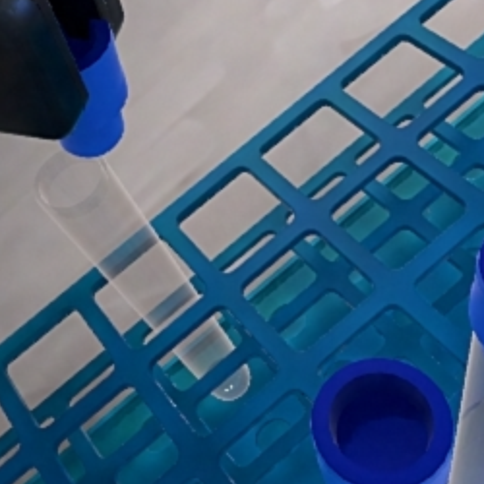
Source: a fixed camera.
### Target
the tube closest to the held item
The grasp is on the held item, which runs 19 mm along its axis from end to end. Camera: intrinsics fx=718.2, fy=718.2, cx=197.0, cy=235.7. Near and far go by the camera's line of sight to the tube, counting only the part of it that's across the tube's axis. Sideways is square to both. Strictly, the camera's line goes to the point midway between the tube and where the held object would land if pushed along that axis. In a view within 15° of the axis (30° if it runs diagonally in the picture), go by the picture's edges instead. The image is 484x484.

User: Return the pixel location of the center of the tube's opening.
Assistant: (69, 178)
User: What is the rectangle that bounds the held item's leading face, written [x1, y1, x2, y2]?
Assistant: [59, 108, 125, 161]
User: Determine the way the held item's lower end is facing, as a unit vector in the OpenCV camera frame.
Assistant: [0.09, 0.51, 0.85]
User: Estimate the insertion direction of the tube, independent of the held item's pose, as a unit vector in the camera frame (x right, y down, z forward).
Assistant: [0.29, 0.47, 0.83]
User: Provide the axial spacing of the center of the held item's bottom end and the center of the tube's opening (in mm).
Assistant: 1.7 mm
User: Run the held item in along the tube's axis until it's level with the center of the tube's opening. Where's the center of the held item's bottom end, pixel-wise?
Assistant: (97, 140)
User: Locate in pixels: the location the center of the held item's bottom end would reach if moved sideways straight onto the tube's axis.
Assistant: (64, 172)
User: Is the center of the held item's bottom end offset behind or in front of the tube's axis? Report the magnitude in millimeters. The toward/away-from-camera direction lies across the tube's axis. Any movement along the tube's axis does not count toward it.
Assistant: behind, 3.0 mm
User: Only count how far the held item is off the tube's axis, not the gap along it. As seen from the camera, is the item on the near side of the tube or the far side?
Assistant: far
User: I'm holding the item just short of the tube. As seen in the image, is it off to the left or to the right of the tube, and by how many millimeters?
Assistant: To the right, 6.6 mm
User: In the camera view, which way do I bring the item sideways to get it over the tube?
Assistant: To the left
